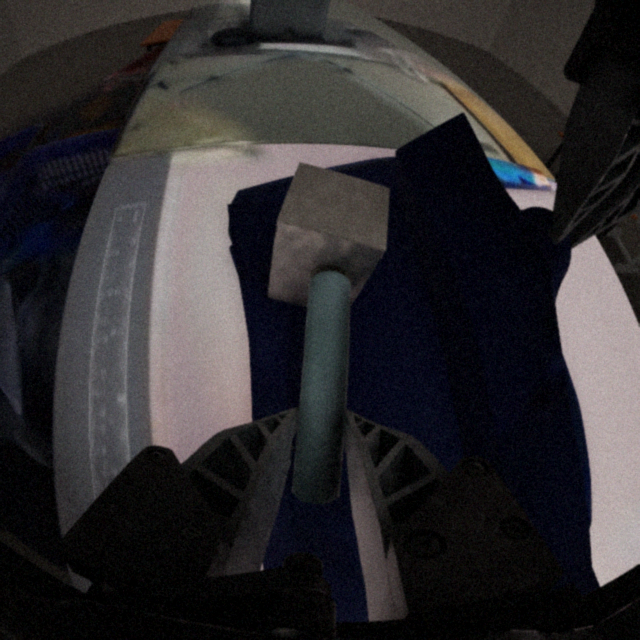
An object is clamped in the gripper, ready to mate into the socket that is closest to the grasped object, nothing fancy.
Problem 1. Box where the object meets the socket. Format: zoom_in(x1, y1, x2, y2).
zoom_in(220, 200, 460, 440)
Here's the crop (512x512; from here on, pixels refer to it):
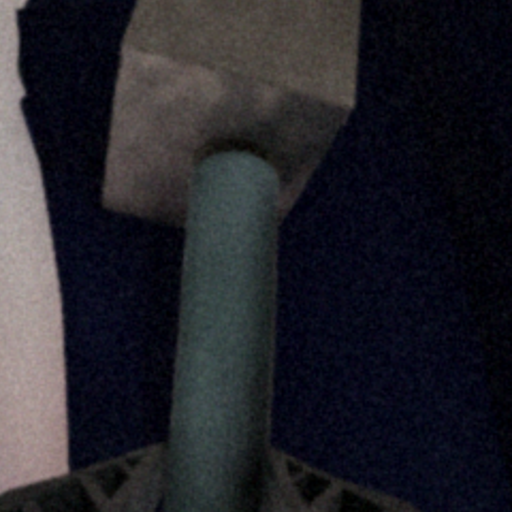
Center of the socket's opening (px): x=236, y=165
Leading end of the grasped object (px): x=235, y=164
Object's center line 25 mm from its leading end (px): x=228, y=280
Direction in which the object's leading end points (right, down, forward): [0.07, -0.94, 0.34]
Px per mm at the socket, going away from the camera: 2.7
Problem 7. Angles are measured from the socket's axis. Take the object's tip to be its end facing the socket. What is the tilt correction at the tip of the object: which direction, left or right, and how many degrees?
Right, 7°
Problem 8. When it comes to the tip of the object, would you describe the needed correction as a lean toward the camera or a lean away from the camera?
Away
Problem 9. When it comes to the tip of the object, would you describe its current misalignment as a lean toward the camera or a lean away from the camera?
Toward
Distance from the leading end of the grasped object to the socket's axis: 2.2 mm
